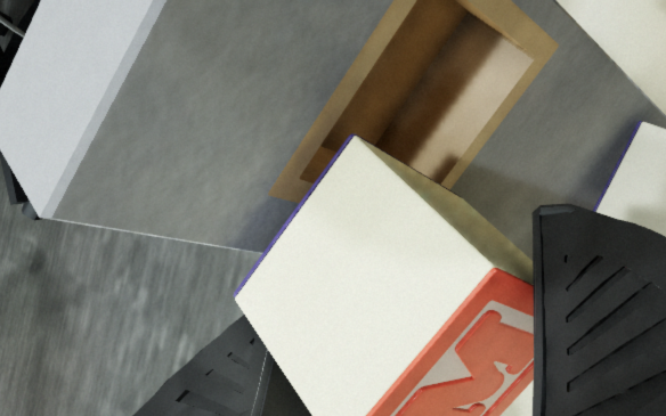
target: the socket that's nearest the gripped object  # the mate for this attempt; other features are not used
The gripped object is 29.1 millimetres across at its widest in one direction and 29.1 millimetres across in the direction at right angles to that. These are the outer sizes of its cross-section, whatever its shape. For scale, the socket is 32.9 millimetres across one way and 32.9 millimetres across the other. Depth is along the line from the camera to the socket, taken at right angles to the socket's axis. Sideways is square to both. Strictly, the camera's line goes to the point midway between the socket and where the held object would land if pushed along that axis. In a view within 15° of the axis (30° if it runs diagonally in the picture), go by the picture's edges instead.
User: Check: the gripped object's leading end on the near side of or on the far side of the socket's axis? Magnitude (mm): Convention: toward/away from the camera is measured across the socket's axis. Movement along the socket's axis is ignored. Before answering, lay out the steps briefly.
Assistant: Leading end at [352, 242], socket at [425, 114]
Gap along the axis ≈ 6.8 mm
Pushed straight in, it lands at [327, 215]
Its miss has a component of 1.1 px to the near side
Scale that way ≈ 3.69 px/mm
Offset = 1.1 / 3.69 = 0.3 mm
So: Near side, 0.3 mm
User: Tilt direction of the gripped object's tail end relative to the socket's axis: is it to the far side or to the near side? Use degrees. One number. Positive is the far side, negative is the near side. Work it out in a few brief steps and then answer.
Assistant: Leading end at [352, 242]
30 mm back along its center line: [475, 380]
If it were straight, that would be at [483, 384]
The difference has a component of 8.0 px to the near side
At about 2.52 px/mm, that's 8.0 / 2.52 = 3.2 mm
Its tail end leans asin(3.2 / 30) = 6° that way, so its leading end points to the far side
So: -6
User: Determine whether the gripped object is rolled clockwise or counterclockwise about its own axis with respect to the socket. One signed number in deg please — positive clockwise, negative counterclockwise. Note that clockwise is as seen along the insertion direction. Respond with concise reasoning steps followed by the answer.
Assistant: Across its leading end, its midline runs from [298, 313] to [411, 166]
Matched to the socket, that would run from [303, 314] to [407, 164]
So it's rolled about 4° clockwise
So: 4
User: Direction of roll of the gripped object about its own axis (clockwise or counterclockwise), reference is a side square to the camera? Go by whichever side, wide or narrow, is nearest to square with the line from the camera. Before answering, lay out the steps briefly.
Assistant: Across its leading end, its midline runs from [298, 313] to [411, 166]
Square to the camera, that would run from [282, 305] to [424, 179]
So it's rolled about 17° counterclockwise
So: Counterclockwise
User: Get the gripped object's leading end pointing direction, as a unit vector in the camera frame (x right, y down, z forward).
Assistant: [-0.51, -0.61, 0.60]
